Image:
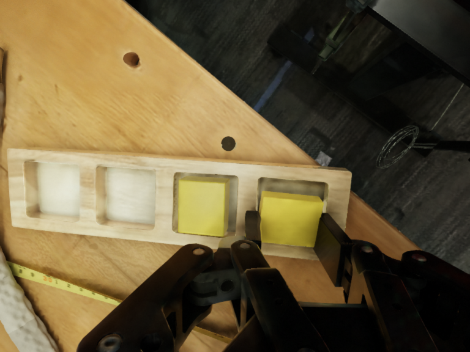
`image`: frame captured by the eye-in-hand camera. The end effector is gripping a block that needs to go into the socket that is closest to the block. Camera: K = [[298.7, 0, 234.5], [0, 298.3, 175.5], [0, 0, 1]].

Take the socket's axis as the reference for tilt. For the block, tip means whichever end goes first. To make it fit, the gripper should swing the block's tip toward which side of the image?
Right
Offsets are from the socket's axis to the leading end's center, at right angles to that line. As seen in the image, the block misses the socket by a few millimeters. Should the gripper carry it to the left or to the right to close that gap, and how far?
To the right, 2 mm
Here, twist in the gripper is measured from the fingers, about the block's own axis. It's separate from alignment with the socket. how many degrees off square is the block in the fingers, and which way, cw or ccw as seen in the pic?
4° cw
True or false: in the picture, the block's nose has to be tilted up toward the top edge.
False
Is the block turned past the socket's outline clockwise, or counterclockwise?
clockwise
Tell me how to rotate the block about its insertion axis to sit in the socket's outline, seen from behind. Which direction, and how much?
Counterclockwise, 3 degrees
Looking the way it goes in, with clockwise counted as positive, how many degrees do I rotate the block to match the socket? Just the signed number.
-3
